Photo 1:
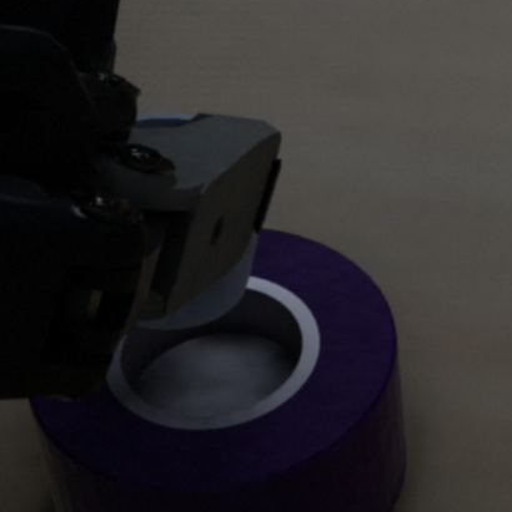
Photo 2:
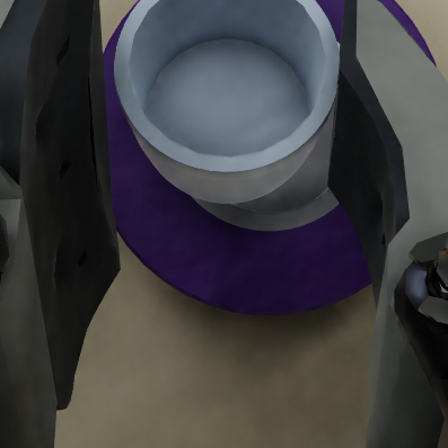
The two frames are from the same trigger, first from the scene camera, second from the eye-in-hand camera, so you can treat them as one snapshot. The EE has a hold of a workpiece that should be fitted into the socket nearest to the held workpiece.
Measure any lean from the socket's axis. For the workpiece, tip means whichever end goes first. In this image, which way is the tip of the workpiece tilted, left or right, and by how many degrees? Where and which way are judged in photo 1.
Left, 10 degrees
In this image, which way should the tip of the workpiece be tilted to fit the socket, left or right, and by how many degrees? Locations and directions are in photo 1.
Right, 10 degrees
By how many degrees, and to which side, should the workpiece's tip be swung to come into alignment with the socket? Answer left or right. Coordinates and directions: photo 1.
10 degrees, right
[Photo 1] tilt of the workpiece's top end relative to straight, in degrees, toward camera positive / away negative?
-9°
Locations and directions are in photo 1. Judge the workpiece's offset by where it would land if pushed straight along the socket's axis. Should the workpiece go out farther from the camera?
No
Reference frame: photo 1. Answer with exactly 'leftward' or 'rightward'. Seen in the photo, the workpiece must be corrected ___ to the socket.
rightward
